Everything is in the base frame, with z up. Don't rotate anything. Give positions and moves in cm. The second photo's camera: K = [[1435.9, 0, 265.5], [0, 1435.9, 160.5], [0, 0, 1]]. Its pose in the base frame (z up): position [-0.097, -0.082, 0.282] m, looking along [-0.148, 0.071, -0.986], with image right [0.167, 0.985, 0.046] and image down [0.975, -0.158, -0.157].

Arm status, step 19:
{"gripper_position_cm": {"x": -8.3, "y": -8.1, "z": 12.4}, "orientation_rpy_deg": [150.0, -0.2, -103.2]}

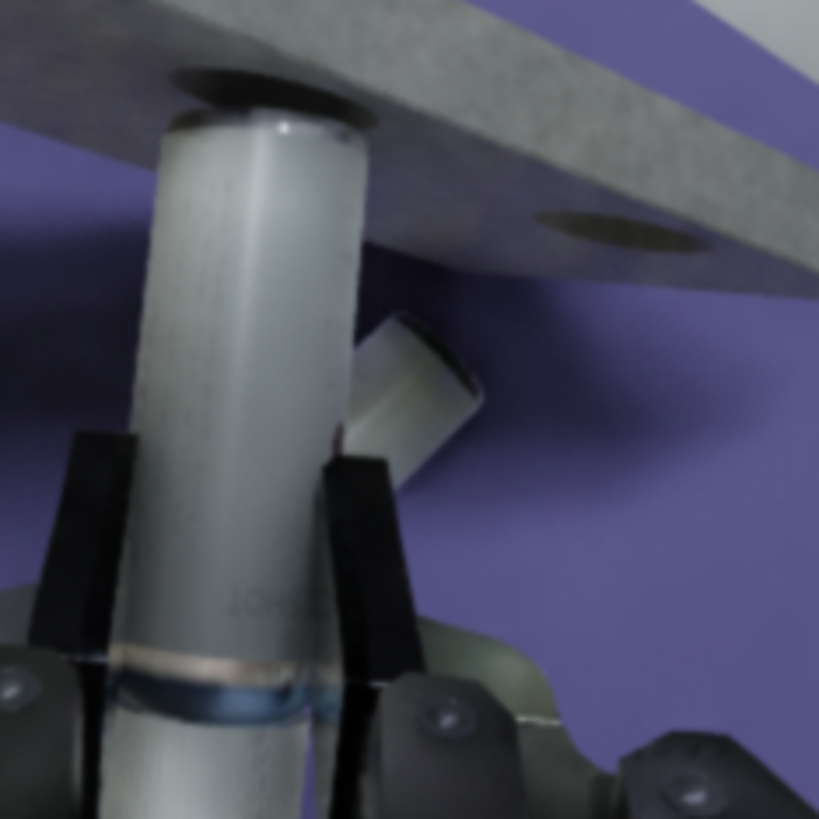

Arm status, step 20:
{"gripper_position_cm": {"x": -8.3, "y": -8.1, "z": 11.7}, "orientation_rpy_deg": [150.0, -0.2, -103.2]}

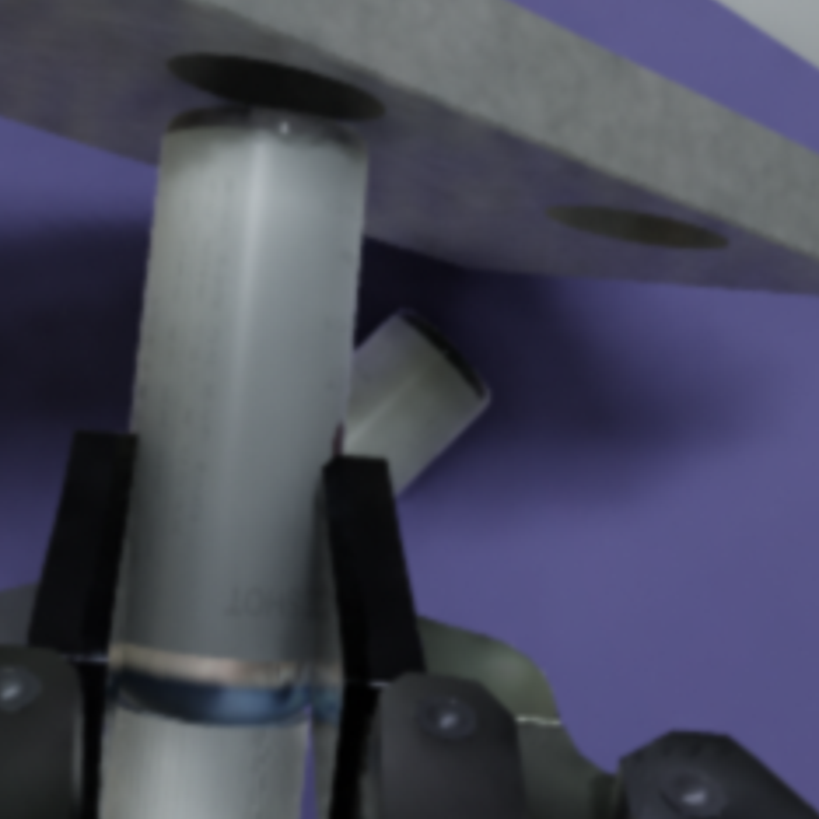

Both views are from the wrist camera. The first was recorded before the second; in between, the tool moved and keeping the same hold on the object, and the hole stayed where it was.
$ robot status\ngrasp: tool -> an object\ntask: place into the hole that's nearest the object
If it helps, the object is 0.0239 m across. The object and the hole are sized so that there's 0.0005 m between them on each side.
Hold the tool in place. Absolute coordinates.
{"x": -8.3, "y": -8.1, "z": 11.7}
